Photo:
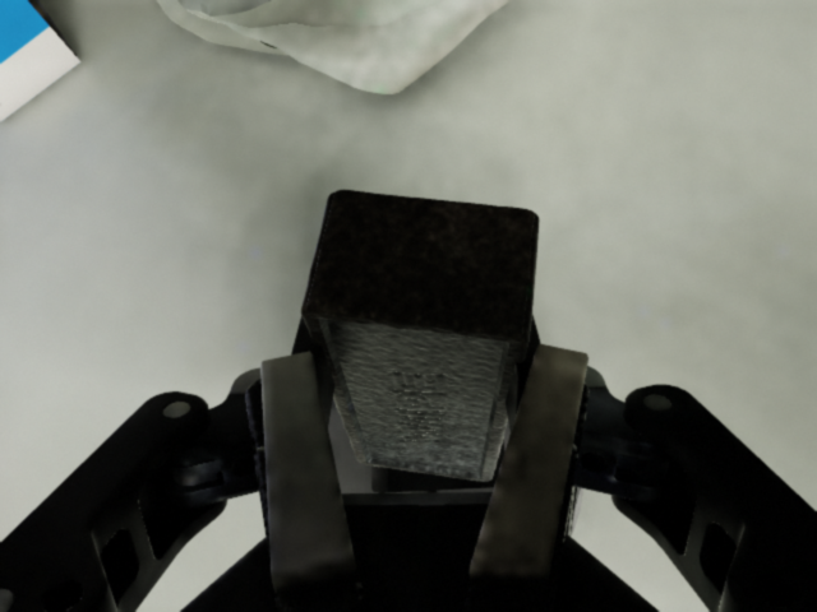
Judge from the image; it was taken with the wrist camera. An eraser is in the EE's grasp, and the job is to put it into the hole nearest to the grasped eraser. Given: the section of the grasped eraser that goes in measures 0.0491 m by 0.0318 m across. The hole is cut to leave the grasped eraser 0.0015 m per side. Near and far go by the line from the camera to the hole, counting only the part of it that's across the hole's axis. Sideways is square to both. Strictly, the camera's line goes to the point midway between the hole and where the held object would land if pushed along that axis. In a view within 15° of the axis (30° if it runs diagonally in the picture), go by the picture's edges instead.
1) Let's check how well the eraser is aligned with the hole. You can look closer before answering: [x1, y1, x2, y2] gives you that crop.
[210, 120, 670, 580]
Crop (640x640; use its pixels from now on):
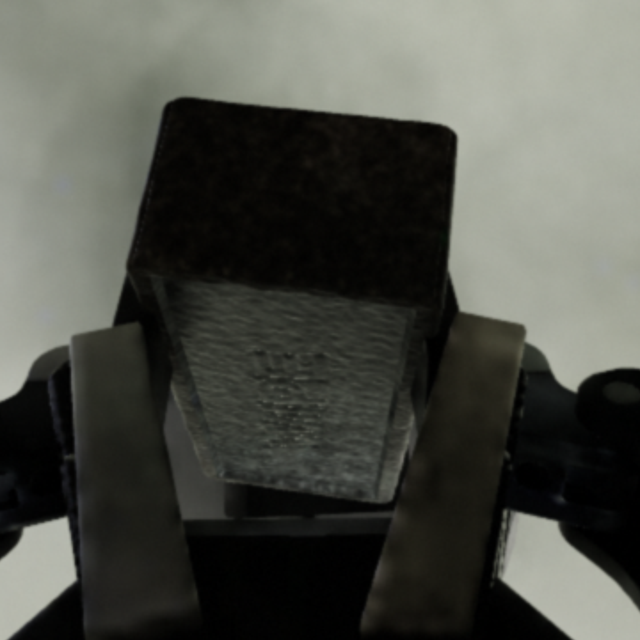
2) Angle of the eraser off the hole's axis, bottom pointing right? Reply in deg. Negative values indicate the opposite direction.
-8
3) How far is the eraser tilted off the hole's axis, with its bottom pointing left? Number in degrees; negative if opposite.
8
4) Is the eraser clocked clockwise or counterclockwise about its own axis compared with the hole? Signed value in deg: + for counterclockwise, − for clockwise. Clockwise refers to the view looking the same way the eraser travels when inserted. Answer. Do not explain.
-9
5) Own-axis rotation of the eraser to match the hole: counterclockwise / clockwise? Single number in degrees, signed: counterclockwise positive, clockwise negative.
9
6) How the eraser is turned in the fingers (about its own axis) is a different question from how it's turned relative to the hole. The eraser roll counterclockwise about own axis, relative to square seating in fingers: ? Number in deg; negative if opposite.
-9
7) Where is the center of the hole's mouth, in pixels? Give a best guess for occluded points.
(315, 452)
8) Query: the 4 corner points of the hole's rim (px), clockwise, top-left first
(226, 399), (405, 387), (413, 510), (223, 519)
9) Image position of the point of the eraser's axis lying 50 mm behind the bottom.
(302, 366)
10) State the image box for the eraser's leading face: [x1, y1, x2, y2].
[210, 367, 398, 505]
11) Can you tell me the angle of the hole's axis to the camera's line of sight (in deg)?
18 deg
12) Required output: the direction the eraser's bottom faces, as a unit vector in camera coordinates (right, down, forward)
[0.04, 0.45, 0.89]
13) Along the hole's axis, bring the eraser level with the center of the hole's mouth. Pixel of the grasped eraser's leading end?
(317, 452)
